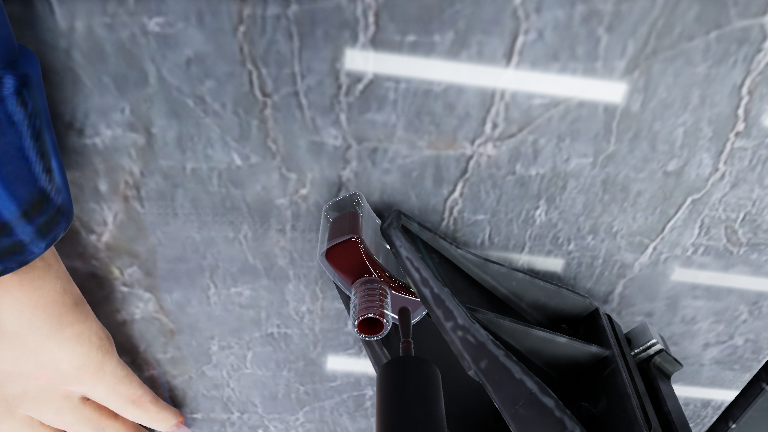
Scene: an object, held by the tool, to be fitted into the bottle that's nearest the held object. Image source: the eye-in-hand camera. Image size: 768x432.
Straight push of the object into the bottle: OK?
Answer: Not yet. Swing the object's back end 6.0° further from the camera, pivoting on its leading end. Shift the object 9.2 mm to the left and 7.5 mm further from the camera. Then push it straight in.

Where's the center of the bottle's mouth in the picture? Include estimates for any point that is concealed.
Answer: [370, 326]

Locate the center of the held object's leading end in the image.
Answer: [404, 309]

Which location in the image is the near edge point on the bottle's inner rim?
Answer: [370, 317]

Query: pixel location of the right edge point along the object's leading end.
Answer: [411, 309]

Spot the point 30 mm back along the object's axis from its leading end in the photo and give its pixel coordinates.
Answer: [408, 395]

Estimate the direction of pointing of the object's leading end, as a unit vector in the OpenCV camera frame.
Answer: [0.00, -0.50, 0.87]

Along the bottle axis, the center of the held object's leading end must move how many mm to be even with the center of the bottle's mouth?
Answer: 0.8 mm

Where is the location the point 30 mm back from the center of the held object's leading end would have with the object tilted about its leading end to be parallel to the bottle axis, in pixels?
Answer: [407, 404]

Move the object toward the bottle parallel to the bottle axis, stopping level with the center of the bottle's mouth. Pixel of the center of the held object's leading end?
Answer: [404, 307]

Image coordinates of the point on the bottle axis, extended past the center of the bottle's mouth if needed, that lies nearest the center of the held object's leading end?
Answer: [370, 328]
